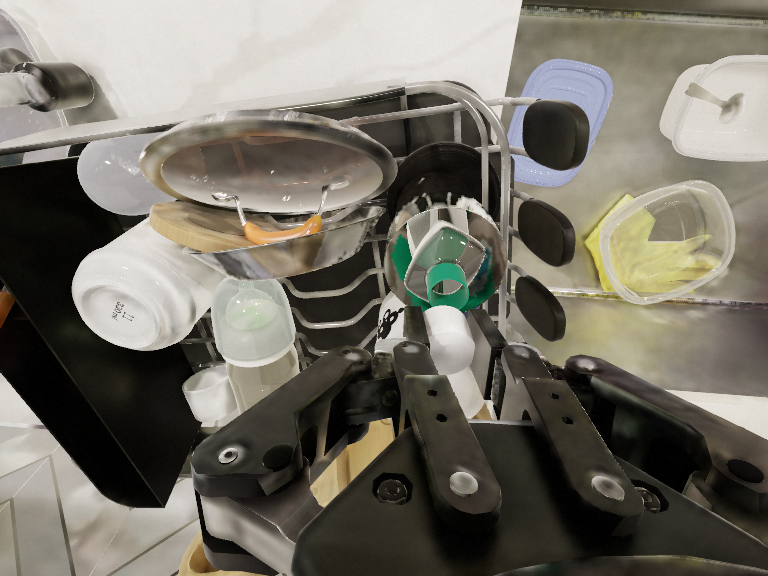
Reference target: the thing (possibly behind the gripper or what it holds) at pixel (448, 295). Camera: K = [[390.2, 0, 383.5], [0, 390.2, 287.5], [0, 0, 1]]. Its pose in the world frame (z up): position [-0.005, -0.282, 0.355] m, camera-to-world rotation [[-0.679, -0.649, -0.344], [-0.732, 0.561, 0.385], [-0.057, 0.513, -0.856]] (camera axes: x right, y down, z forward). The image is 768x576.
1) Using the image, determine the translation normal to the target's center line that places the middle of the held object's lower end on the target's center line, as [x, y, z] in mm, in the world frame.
[-2.5, -4.9, 0.0]
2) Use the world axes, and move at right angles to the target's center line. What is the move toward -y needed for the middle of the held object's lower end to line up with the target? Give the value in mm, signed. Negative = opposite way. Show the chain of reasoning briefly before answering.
Move to the right ≈ 5.4 mm, along [-0.53, -0.85, 0.00]
Move further from the camera ≈ -0.5 mm, along [-0.85, 0.53, 0.00]
y: 5.4 × -0.85 + -0.5 × 0.53 = -4.9 mm
Final answer: 4.9
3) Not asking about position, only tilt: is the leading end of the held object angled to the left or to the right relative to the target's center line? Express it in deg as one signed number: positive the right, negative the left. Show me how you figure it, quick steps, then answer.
Leading end at (440, 327)
10 mm back along its center line: (444, 341)
If it were straight, that would be at (442, 342)
The difference has a component of 2.0 px to the right
At about 2.42 px/mm, that's 2.0 / 2.42 = 0.8 mm
Its rear end leans asin(0.8 / 10) = 5° that way, so its leading end points to the left
Final answer: -5
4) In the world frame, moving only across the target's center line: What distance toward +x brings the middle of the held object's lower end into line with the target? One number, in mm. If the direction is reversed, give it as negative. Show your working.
Move to the right ≈ 5.4 mm, along [-0.53, -0.85, 0.00]
Move further from the camera ≈ -0.5 mm, along [-0.85, 0.53, 0.00]
x: 5.4 × -0.53 + -0.5 × -0.85 = -2.4 mm
Final answer: -2.4
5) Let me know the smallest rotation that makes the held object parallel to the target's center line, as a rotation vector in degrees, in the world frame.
[-4, 2, 0]
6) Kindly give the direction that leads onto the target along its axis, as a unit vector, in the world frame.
[0.00, 0.00, -1.00]
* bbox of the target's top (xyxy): [427, 278, 469, 312]
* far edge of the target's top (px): (450, 312)
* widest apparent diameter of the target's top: 42 px
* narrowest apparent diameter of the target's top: 35 px
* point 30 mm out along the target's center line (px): (454, 333)
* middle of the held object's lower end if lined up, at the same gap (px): (453, 325)
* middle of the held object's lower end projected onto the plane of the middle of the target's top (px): (437, 298)
